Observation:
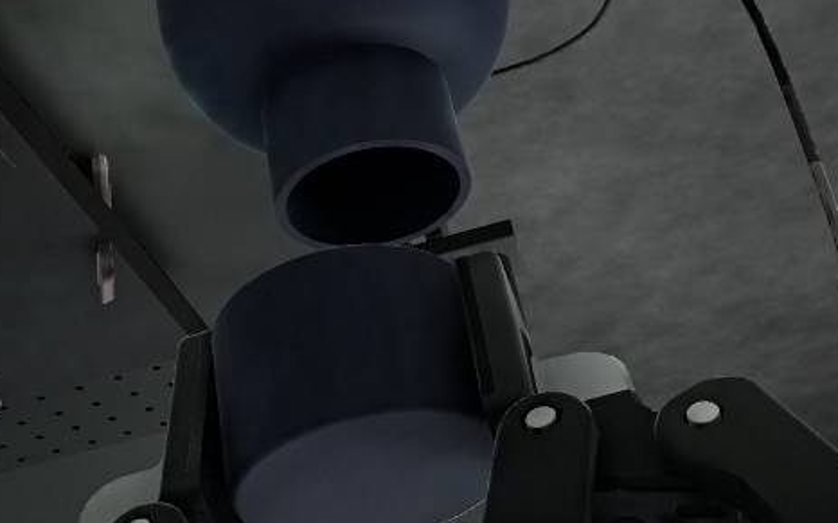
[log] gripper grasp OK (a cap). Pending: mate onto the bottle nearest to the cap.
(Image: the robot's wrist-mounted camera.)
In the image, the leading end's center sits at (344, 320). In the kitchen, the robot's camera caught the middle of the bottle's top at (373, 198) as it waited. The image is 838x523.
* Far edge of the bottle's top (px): (381, 249)
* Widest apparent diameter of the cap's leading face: 267 px
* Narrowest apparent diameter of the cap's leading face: 144 px
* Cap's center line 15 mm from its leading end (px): (359, 404)
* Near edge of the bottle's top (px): (364, 141)
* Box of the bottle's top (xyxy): [275, 139, 470, 251]
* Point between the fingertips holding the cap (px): (353, 335)
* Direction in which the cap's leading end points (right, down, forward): [-0.16, -0.74, 0.65]
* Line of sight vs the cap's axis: 58°

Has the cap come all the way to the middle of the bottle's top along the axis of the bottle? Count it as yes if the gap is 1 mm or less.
No
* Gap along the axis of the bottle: 31.9 mm
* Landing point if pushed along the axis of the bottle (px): (316, 158)

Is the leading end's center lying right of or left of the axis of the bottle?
Left

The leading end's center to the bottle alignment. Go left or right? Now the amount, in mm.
8.7 mm right

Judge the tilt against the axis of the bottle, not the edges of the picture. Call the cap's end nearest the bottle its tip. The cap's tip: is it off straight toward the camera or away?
Away, by 4°.

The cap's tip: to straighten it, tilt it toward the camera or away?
Toward, by 4°.

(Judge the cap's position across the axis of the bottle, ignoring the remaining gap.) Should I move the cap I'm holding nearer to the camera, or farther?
I should move it farther.

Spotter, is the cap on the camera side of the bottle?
Yes

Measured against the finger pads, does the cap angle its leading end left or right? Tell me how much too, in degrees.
1° left

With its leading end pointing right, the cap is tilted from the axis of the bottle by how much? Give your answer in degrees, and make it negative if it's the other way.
-1
